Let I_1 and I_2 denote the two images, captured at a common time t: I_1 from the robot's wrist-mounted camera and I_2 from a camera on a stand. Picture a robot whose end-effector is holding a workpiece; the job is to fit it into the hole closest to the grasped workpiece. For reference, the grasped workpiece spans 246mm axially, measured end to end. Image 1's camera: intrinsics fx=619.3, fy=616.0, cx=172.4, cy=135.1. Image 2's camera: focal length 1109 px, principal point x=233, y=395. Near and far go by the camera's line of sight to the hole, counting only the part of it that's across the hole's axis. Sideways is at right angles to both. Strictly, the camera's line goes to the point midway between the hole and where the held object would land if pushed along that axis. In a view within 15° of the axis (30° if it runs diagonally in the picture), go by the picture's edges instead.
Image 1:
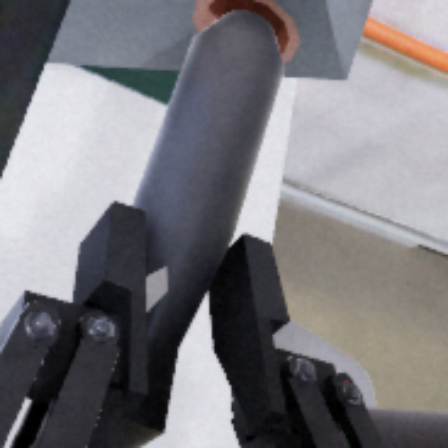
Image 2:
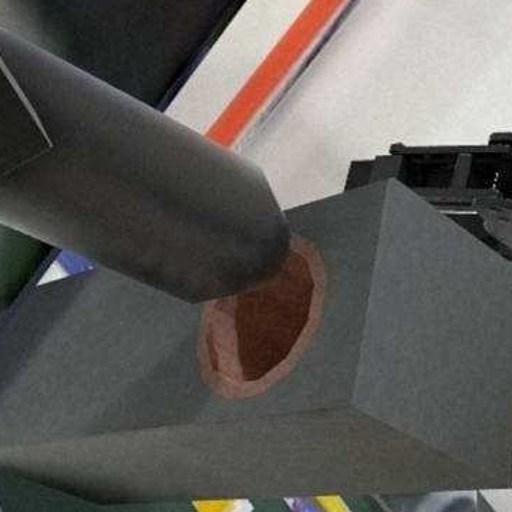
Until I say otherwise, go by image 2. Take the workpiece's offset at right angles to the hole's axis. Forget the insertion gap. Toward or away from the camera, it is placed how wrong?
Too much toward the camera

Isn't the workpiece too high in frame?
Yes

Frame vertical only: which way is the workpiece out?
Toward the top

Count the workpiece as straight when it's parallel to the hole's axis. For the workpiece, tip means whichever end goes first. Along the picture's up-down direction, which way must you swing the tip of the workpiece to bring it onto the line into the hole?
Downward

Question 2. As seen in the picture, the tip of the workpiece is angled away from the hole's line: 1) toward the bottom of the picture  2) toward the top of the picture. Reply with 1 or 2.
2

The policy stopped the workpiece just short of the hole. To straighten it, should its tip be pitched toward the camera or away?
Its tip should be pitched toward the camera.
